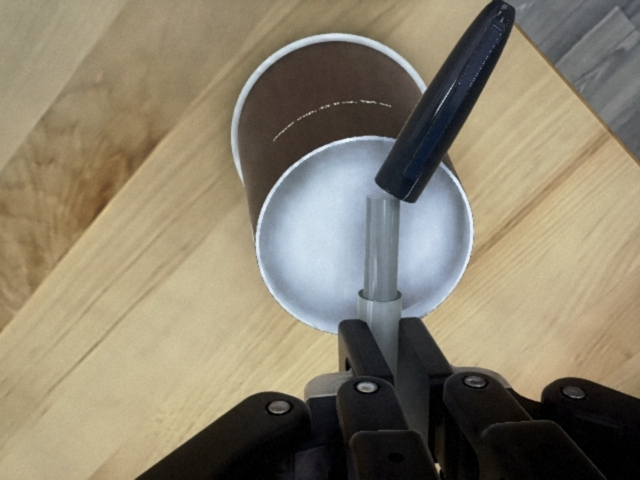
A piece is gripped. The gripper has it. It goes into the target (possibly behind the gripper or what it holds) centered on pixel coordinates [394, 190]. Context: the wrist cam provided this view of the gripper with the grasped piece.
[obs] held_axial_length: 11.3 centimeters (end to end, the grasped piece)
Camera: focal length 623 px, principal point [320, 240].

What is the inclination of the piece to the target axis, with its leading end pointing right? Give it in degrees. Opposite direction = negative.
-28
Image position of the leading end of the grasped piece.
[383, 196]
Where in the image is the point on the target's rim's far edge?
[396, 187]
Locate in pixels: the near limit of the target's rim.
[392, 194]
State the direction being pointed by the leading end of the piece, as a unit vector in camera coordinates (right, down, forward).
[0.01, -0.97, -0.25]
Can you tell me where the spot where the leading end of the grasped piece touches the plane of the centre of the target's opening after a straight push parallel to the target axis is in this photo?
[388, 187]
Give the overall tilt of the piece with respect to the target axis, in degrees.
28
